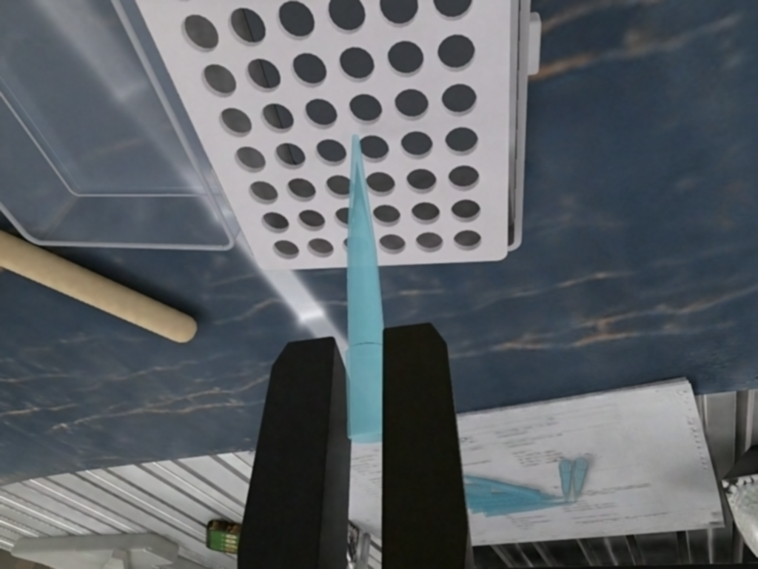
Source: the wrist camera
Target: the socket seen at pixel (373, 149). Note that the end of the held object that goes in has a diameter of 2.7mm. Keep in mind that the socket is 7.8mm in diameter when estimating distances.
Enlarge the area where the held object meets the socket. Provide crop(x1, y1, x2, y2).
crop(260, 50, 460, 250)
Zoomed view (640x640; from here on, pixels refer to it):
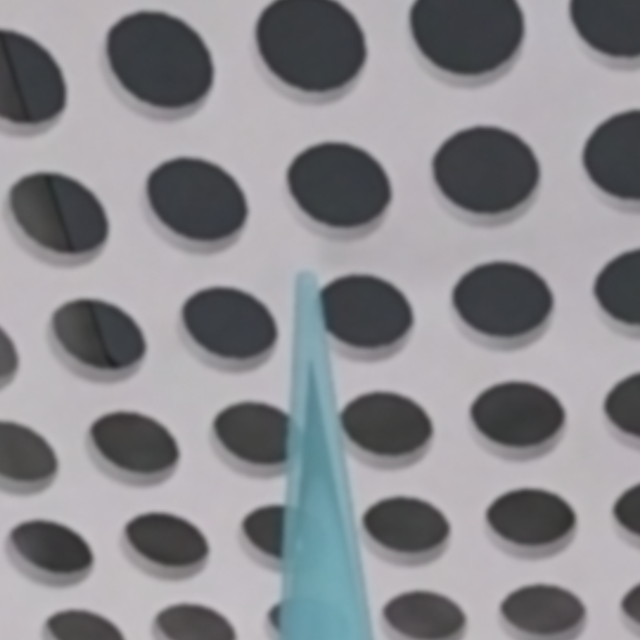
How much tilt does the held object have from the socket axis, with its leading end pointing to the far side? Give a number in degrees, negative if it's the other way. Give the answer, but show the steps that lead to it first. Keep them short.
Leading end at [306, 277]
20 mm back along its center line: [318, 503]
If it were straight, that would be at [266, 447]
The difference has a component of 52.6 px to the far side
At about 11.71 px/mm, that's 52.6 / 11.71 = 4.5 mm
Its rear end leans asin(4.5 / 20) = 13° that way, so its leading end points to the near side
So: -13
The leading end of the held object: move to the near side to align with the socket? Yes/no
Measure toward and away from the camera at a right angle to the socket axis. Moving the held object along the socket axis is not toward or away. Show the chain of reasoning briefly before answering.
Leading end at [306, 277], socket at [362, 320]
Gap along the axis ≈ 1.9 mm
Pushed straight in, it lands at [309, 263]
Its miss has a component of 43.4 px to the near side
Scale that way ≈ 11.51 px/mm
Offset = 43.4 / 11.51 = 3.8 mm
So: no
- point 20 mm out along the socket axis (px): [330, 488]
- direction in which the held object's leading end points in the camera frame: [-0.06, -0.89, 0.45]
